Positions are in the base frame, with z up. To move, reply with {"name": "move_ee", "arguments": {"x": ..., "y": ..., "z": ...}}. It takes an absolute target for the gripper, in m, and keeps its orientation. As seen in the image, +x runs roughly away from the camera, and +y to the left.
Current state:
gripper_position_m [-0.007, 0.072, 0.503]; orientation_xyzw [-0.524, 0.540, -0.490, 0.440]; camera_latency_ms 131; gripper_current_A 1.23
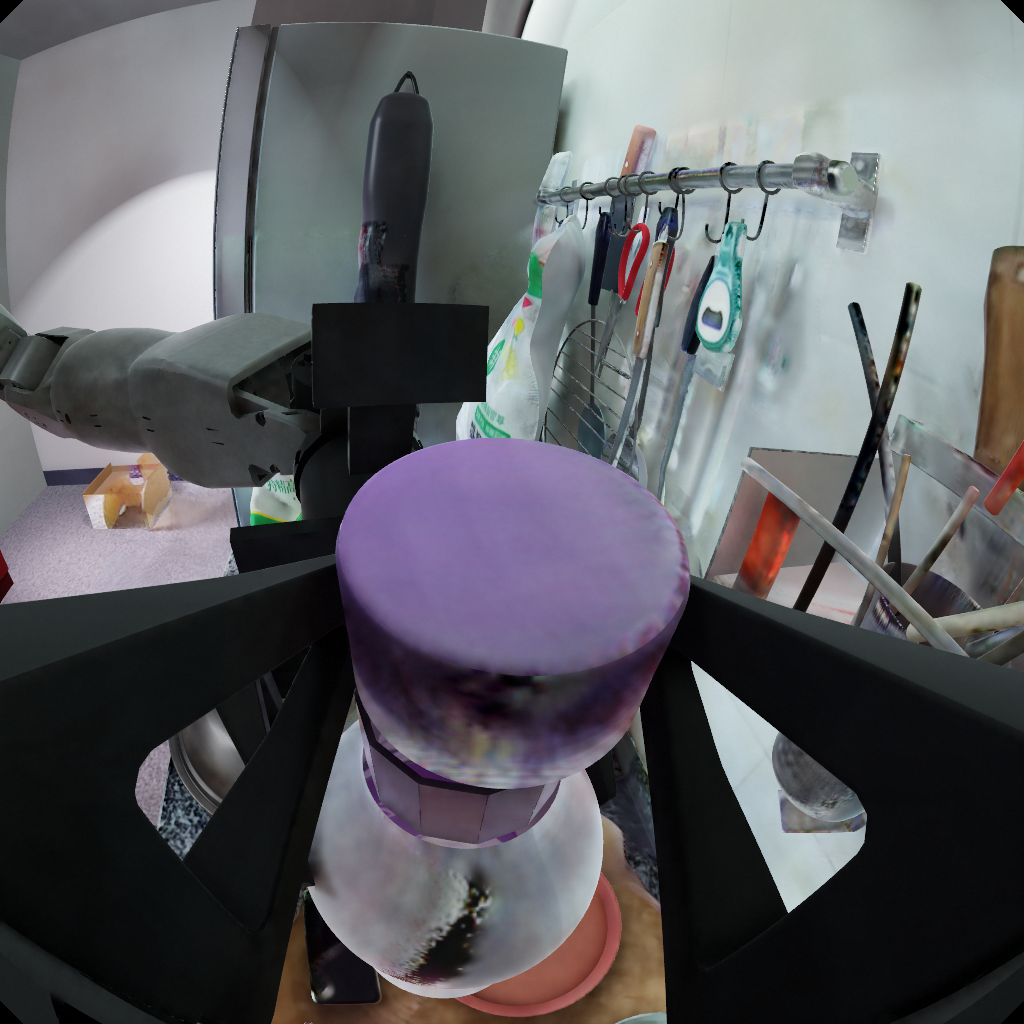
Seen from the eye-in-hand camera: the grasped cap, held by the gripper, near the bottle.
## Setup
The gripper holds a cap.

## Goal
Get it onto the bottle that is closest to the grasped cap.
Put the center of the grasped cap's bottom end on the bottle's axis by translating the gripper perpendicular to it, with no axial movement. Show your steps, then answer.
Now at [-0.007, 0.072, 0.503]
Move by [0.000, 0.004, 0.000]
x: -0.007 + 0.000 = -0.007
y: 0.072 + 0.004 = 0.076
z: 0.503 + 0.000 = 0.503
Answer: {"name": "move_ee", "arguments": {"x": -0.007, "y": 0.076, "z": 0.503}}
